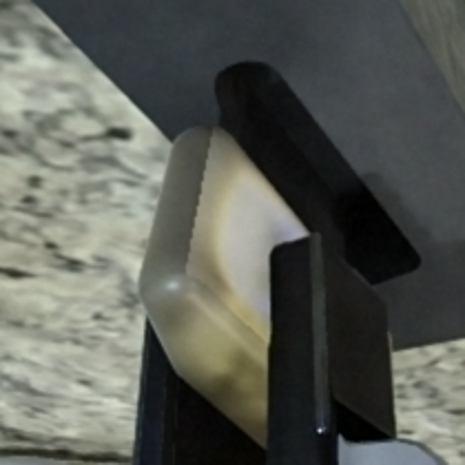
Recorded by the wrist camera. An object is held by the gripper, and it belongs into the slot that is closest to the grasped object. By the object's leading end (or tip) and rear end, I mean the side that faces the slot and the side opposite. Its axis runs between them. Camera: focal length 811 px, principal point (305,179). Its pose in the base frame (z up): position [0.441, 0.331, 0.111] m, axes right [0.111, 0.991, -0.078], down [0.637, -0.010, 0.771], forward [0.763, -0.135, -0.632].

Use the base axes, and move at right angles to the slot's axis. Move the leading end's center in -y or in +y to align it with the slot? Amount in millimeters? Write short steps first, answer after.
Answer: Move right ≈ 4.3 mm, along [0.18, 0.98, 0.00]
Move away from the camera ≈ -0.5 mm, along [0.98, -0.18, 0.00]
y: 4.3 × 0.98 + -0.5 × -0.18 = 4.3 mm
Answer: +y, 4.3 mm

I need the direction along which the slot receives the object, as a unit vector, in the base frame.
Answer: [0.00, 0.00, -1.00]

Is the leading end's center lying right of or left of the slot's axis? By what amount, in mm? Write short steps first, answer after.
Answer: Leading end at (279,251), slot at (314,191)
Gap along the axis ≈ 11.6 mm
Pushed straight in, it lands at (287,190)
Its miss has a component of 27.0 px left
Scale that way ≈ 6.31 px/mm
Offset = 27.0 / 6.31 = 4.3 mm
Answer: Left, 4.3 mm

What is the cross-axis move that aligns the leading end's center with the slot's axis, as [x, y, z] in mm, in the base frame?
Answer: [0.3, 4.3, 0.0]

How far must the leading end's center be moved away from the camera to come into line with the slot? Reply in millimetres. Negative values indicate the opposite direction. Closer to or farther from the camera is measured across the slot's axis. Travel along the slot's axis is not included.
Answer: -0.5

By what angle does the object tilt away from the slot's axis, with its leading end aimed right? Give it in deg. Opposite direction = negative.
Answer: -2

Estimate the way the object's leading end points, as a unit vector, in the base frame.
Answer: [0.11, -0.05, -0.99]

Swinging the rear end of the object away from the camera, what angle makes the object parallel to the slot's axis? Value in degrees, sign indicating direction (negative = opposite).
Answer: +7

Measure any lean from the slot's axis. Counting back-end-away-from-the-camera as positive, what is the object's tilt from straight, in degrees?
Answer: -7 degrees
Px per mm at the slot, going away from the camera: 3.9
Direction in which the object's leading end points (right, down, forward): [0.04, -0.69, 0.72]
